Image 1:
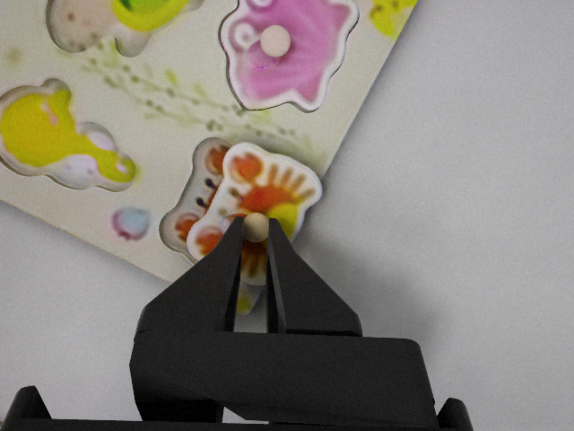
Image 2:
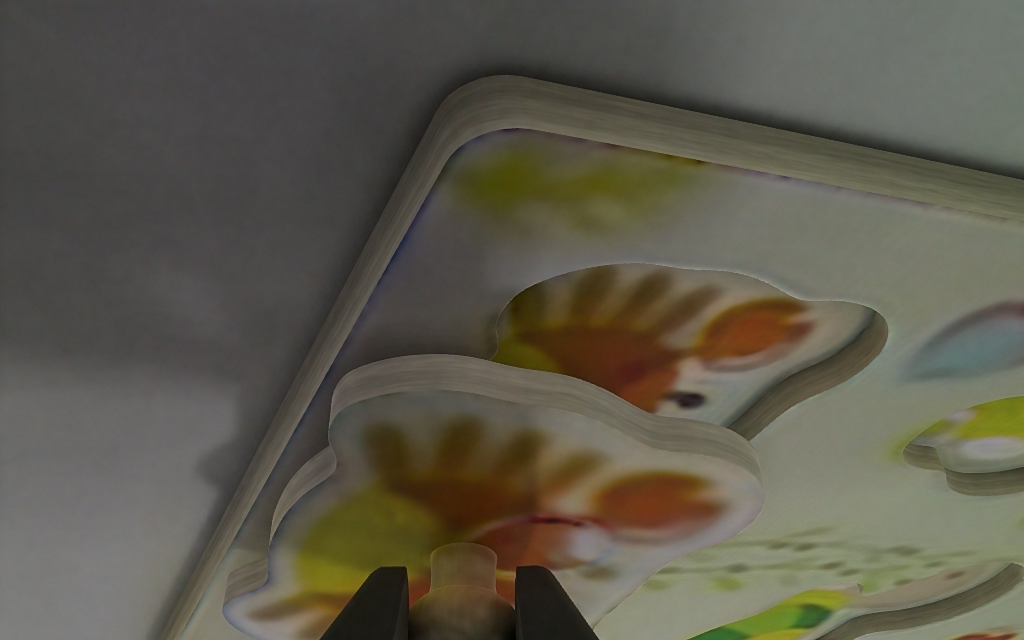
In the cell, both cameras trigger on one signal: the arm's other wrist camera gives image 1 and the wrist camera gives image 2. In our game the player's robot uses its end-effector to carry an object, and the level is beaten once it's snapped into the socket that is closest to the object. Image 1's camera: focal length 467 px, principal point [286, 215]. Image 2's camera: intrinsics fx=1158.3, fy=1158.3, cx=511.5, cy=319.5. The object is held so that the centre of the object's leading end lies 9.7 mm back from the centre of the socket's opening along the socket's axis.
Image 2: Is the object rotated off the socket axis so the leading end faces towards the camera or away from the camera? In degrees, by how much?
Away, 6°
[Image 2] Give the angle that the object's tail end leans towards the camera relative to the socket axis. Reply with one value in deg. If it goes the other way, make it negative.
6
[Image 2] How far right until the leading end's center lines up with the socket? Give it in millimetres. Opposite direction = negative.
16.1
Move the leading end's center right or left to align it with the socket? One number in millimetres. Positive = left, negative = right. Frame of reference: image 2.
-16.1
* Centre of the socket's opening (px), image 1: [220, 208]
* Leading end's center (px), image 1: [253, 214]
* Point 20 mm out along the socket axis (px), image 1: [210, 217]
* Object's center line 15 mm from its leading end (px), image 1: [253, 225]
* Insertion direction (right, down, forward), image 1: [0.06, -0.19, 0.98]
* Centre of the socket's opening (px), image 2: [609, 432]
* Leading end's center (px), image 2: [476, 533]
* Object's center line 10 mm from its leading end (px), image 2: [475, 622]
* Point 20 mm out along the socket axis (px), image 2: [647, 605]
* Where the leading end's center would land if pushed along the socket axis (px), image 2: [465, 451]
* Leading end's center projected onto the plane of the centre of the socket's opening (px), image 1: [256, 210]
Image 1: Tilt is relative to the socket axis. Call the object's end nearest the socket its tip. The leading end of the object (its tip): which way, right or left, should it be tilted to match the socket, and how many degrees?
Right, 8°
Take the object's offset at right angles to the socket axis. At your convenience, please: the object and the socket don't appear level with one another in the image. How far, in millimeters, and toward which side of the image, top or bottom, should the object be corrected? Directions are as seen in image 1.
Toward the top, 0.7 mm
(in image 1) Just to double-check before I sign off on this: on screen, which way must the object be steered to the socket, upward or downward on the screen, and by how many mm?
Upward, 0.7 mm
